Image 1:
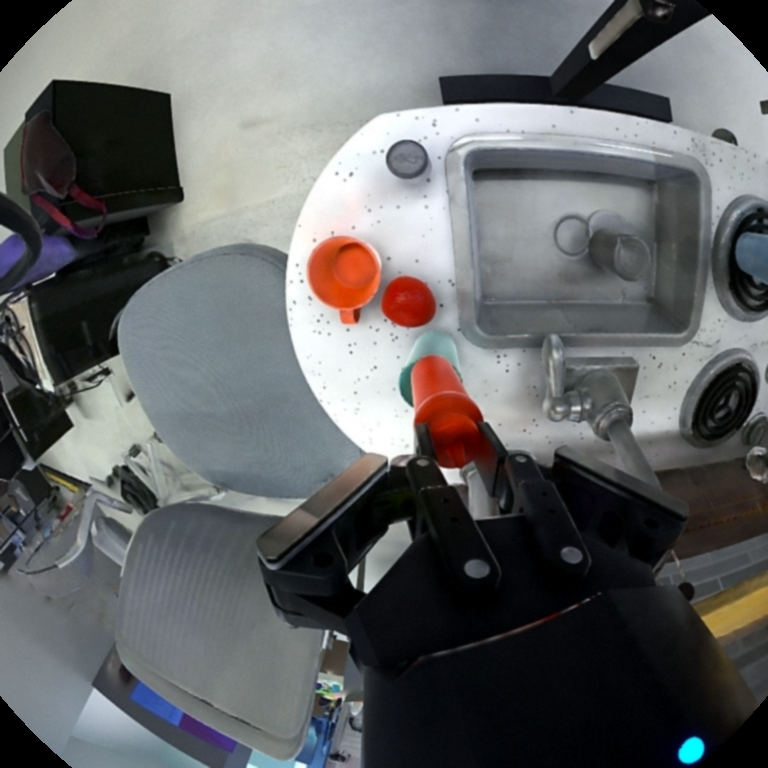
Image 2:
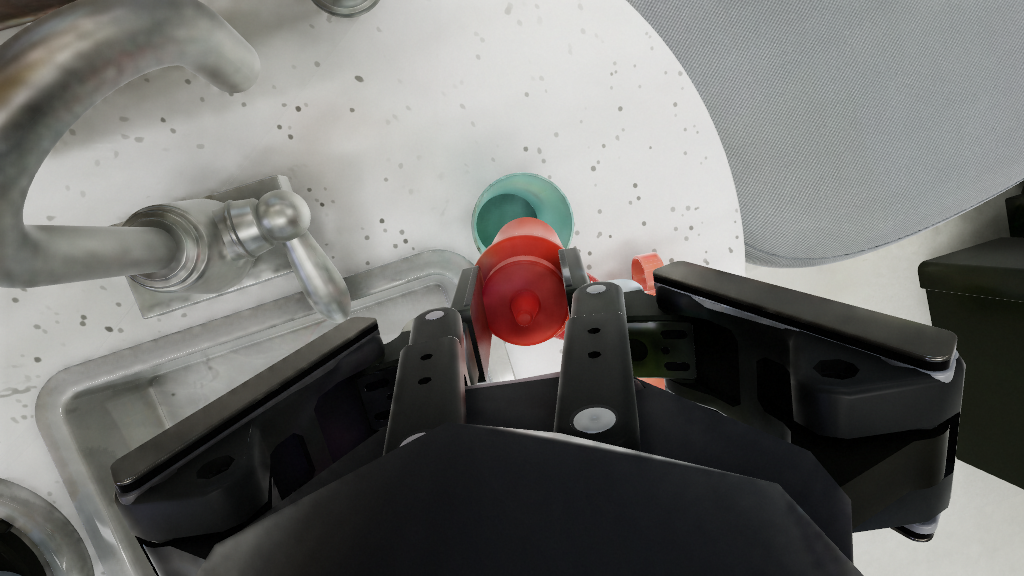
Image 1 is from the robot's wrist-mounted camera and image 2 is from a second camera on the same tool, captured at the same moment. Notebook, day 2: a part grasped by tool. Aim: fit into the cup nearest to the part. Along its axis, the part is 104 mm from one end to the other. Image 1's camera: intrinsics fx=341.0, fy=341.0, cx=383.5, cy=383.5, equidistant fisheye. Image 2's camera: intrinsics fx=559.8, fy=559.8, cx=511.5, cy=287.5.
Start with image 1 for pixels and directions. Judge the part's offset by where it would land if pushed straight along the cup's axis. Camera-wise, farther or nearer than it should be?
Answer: Nearer

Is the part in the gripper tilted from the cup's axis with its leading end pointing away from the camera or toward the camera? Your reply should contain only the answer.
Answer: Away
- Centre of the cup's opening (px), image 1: (430, 386)
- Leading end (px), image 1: (432, 375)
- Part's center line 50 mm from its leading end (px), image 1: (442, 408)
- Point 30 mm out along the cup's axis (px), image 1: (427, 409)
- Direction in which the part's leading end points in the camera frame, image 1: [0.01, -0.41, 0.91]
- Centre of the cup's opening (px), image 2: (523, 225)
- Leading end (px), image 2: (526, 250)
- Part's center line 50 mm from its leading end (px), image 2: (526, 275)
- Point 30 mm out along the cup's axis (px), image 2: (533, 224)
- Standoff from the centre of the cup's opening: 3.8 mm
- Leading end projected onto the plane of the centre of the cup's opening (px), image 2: (525, 250)
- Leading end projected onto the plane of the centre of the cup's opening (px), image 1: (432, 372)

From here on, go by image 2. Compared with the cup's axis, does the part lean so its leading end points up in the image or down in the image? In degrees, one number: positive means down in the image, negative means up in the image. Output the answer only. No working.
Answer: -8

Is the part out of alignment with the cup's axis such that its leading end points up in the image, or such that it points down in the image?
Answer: Up
